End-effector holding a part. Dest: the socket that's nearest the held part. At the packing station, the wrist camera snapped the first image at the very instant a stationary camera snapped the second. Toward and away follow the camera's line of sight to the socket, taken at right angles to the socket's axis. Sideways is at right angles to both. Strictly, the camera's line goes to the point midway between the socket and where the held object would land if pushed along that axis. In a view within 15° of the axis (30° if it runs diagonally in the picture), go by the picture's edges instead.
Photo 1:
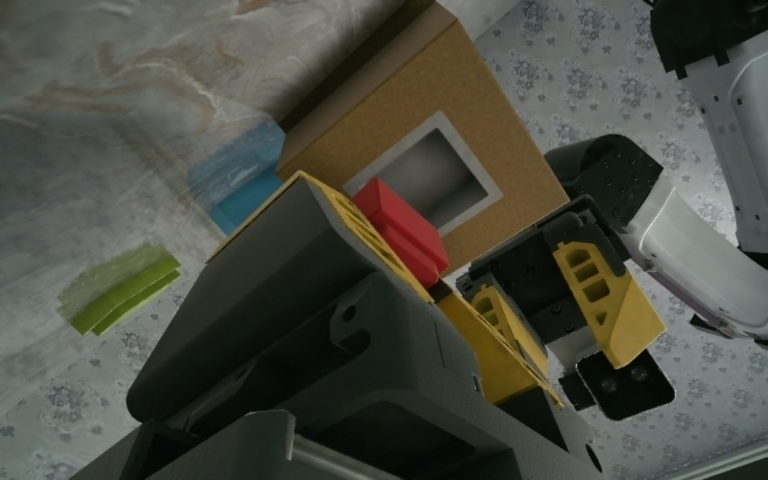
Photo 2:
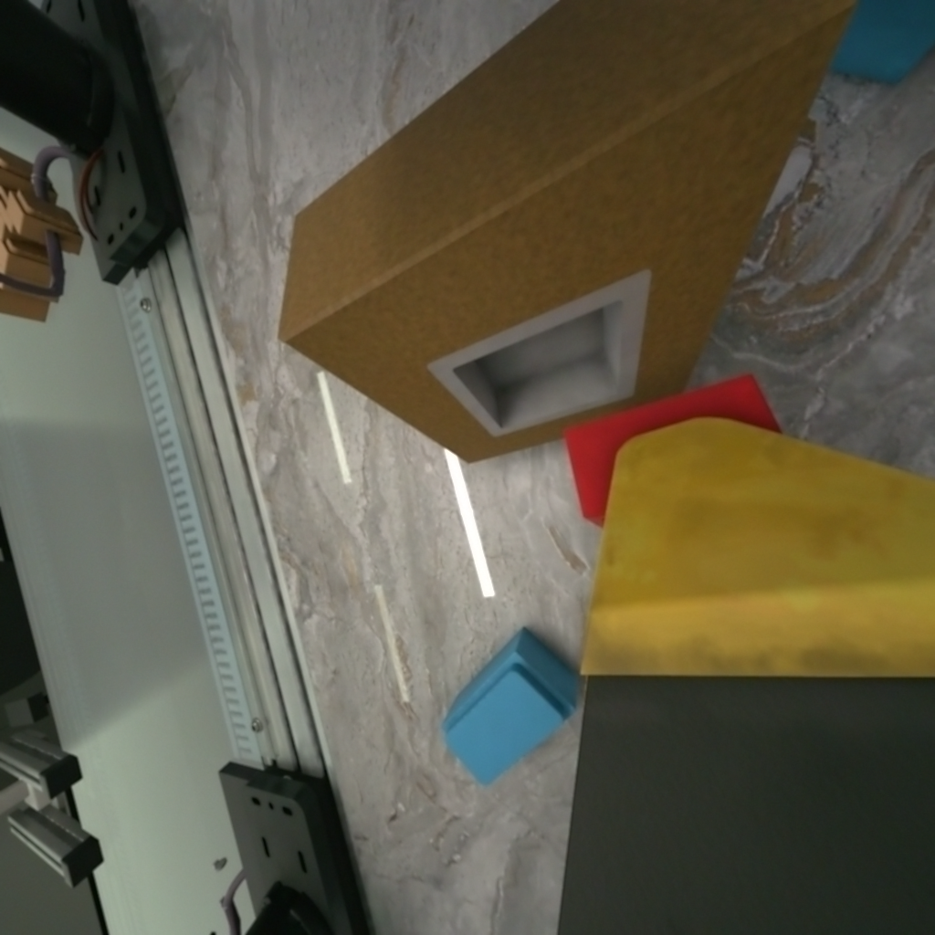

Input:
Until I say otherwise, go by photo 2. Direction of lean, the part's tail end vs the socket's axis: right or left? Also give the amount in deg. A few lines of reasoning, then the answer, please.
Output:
Leading end at (645,433)
10 mm back along its center line: (659,473)
If it were straight, that would be at (659,473)
The difference has a component of 0.8 px left
At about 5.26 px/mm, that's 0.8 / 5.26 = 0.2 mm
Its tail end leans asin(0.2 / 10) = 1° that way, so its leading end points right
Answer: Left, 1 deg
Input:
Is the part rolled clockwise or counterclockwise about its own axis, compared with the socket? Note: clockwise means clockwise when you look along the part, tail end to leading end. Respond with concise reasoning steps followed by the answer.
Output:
Across its leading end, its midline runs from (576,451) to (730,410)
Matched to the socket, that would run from (575,449) to (728,413)
So it's rolled about 5° counterclockwise
Answer: Counterclockwise
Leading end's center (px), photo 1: (375,233)
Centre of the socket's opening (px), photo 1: (424,191)
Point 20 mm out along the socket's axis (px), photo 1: (433,221)
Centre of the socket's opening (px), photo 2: (544,382)
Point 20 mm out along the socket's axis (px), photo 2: (561,454)
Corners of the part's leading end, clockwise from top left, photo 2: (562,429), (754,371), (715,435), (586,466)
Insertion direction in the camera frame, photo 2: [-0.11, -0.93, 0.34]
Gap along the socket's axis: 17.2 mm
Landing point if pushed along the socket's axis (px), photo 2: (624,372)
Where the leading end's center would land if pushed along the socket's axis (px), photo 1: (372,207)
